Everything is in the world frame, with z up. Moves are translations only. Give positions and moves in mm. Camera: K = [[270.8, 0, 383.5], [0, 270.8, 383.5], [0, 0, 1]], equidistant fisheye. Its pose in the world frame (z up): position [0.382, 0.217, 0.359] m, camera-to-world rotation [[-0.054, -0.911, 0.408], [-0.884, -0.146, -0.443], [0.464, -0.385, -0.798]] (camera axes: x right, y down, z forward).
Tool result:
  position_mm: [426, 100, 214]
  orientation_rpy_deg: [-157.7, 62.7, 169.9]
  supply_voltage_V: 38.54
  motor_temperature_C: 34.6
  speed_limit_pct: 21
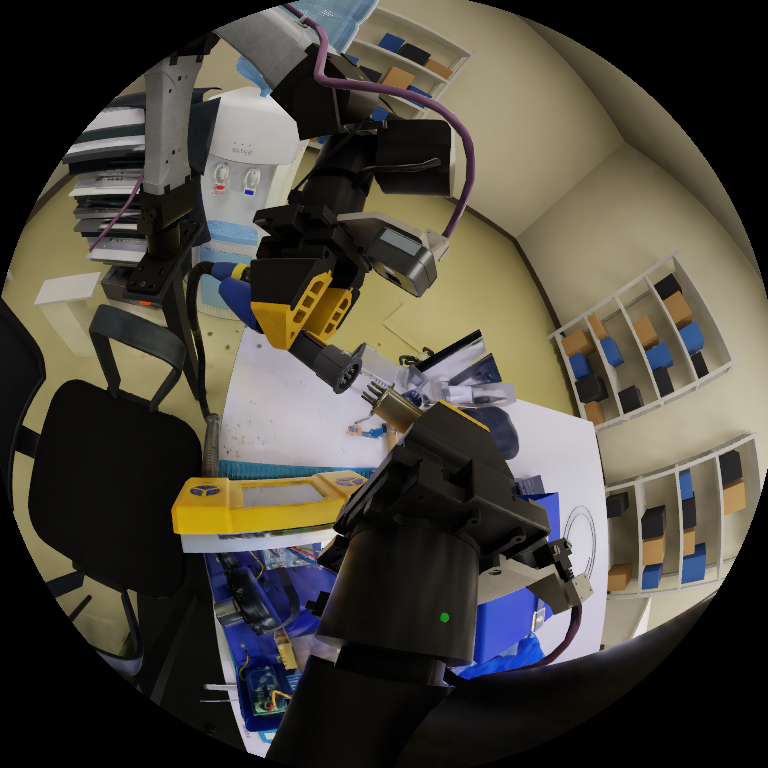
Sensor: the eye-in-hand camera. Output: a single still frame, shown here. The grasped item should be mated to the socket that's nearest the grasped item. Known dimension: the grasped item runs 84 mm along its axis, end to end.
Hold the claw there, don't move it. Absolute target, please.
[426, 100, 214]
